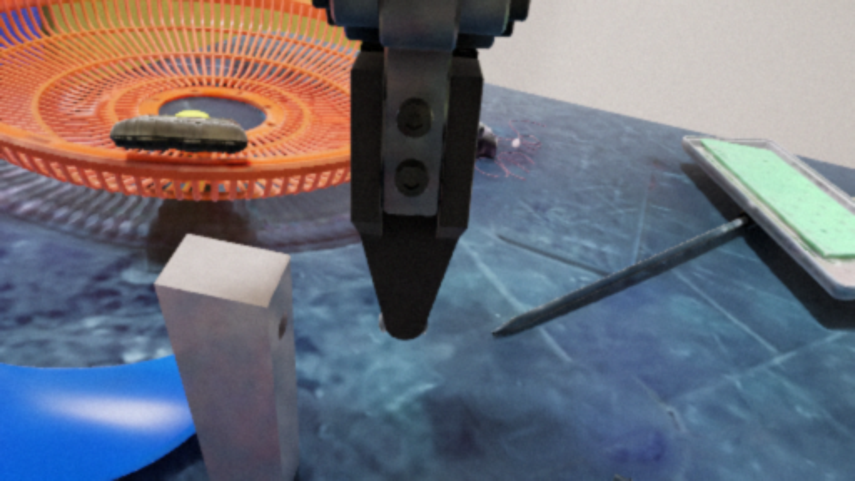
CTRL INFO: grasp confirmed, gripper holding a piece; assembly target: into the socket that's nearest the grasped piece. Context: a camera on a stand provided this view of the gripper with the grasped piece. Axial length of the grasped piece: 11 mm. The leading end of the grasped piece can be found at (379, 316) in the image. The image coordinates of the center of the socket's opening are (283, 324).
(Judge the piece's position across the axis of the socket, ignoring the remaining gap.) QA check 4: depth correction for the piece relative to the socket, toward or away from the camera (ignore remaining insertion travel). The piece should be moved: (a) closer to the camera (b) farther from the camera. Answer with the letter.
b

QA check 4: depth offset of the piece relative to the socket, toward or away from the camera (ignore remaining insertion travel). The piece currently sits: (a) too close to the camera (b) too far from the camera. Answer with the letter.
a

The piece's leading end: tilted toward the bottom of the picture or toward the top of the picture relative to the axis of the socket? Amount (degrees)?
2 degrees up

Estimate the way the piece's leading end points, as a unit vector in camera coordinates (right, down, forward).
[-0.97, -0.23, 0.02]

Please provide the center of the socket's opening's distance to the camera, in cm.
14.5 cm

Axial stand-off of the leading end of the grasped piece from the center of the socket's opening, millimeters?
21.9 mm

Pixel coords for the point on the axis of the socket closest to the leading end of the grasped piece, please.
(376, 344)

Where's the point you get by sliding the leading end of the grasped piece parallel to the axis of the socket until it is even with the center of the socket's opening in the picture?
(280, 295)

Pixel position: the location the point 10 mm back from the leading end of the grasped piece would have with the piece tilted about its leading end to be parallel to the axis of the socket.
(424, 325)
